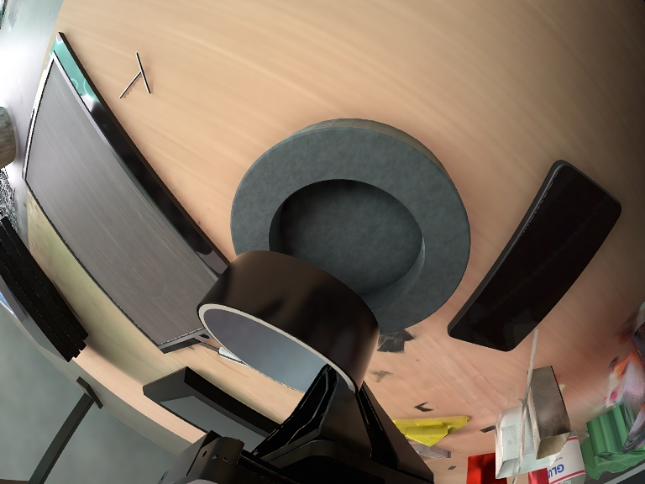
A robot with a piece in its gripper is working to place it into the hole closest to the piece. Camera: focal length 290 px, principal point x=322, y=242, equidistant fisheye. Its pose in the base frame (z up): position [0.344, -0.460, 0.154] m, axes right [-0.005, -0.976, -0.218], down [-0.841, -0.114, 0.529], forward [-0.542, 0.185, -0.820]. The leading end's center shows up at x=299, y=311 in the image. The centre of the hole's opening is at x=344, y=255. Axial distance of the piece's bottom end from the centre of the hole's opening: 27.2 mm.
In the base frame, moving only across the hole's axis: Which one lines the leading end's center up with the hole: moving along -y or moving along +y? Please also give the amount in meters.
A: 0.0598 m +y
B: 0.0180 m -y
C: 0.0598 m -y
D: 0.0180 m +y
B
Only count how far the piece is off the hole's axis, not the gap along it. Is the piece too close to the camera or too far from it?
Too far
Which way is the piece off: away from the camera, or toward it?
away
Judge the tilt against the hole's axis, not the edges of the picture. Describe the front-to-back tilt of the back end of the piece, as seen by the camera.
Leaning away from the camera
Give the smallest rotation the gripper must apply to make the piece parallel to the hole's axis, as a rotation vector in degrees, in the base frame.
[11, 12, 0]
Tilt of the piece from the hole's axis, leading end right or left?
right
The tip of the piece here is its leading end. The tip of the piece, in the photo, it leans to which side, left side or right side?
right
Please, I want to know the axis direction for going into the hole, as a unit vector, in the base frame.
[0.00, 0.00, -1.00]
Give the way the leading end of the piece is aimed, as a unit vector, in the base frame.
[0.20, -0.19, -0.96]
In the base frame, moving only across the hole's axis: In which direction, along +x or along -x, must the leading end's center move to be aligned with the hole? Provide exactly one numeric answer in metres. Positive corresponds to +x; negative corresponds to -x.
+0.0190
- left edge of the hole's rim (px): x=269, y=229
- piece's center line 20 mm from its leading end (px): x=281, y=343
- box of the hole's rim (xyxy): [269, 179, 424, 311]
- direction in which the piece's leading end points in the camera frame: [0.39, -0.66, 0.65]
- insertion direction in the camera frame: [0.22, -0.53, 0.82]
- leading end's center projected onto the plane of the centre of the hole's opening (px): x=312, y=278
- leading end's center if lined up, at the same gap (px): x=334, y=288
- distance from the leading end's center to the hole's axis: 0.0262 m
